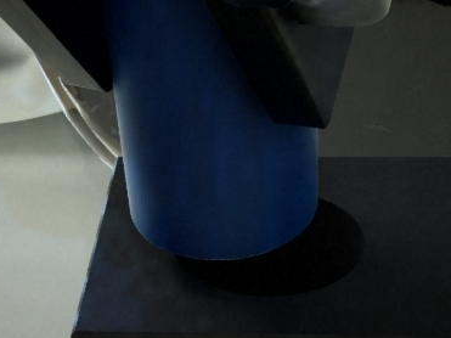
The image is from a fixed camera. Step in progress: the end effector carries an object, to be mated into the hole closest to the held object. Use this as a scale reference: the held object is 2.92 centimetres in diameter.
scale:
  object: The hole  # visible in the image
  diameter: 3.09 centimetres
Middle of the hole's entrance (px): [267, 239]
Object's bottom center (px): [223, 203]
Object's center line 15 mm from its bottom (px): [218, 120]
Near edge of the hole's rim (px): [270, 296]
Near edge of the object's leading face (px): [222, 262]
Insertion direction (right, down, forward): [0.03, 0.83, 0.56]
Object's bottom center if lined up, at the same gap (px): [268, 197]
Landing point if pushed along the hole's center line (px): [224, 245]
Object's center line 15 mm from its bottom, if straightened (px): [221, 116]
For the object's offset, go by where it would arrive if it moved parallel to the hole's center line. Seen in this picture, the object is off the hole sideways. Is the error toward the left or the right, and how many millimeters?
Toward the left, 7 mm
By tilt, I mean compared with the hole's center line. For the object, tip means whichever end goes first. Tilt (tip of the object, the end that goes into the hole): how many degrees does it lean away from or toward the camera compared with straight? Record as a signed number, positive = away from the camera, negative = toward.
4°
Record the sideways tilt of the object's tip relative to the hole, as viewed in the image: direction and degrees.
Right, 2°
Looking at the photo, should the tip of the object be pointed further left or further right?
It should be pointed further left.
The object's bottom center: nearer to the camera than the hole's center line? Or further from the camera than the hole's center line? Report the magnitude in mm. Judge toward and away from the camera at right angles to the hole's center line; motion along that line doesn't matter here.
2 mm nearer
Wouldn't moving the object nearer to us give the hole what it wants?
No
